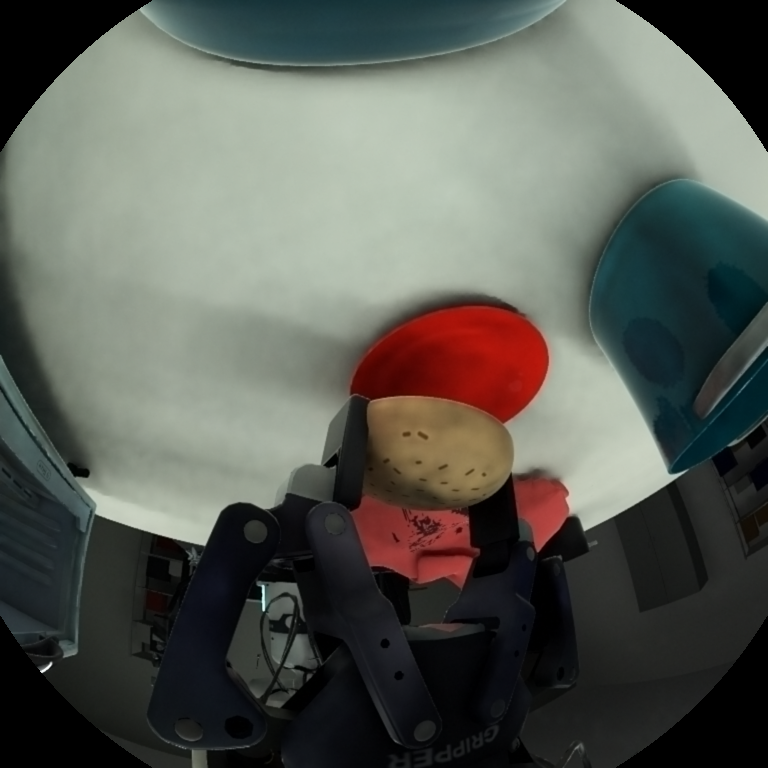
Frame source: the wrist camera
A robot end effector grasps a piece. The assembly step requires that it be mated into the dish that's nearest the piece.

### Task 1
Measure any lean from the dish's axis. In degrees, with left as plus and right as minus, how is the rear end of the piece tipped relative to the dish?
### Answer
+14°
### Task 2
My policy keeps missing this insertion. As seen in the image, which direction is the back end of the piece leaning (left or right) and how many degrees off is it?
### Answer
Left, 14 degrees
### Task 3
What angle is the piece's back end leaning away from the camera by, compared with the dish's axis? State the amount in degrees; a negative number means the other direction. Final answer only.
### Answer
2
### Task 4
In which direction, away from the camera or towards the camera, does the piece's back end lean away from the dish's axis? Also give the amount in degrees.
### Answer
Away, 2 degrees
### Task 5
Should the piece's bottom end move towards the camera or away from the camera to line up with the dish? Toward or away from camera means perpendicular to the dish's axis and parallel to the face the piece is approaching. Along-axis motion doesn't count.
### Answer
Away
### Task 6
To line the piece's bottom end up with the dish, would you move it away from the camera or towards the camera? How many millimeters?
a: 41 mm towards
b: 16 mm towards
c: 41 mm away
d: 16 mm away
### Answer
d
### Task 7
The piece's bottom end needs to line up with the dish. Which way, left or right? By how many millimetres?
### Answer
Right, 17 mm
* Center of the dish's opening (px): [454, 394]
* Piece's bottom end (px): [424, 442]
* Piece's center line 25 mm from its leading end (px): [417, 504]
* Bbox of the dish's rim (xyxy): [365, 324, 536, 441]
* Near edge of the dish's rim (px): [442, 327]
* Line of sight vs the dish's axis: 53 degrees
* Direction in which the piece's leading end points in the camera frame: [0.15, -0.80, 0.58]
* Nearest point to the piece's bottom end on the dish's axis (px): [469, 449]
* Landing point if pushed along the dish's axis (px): [413, 383]
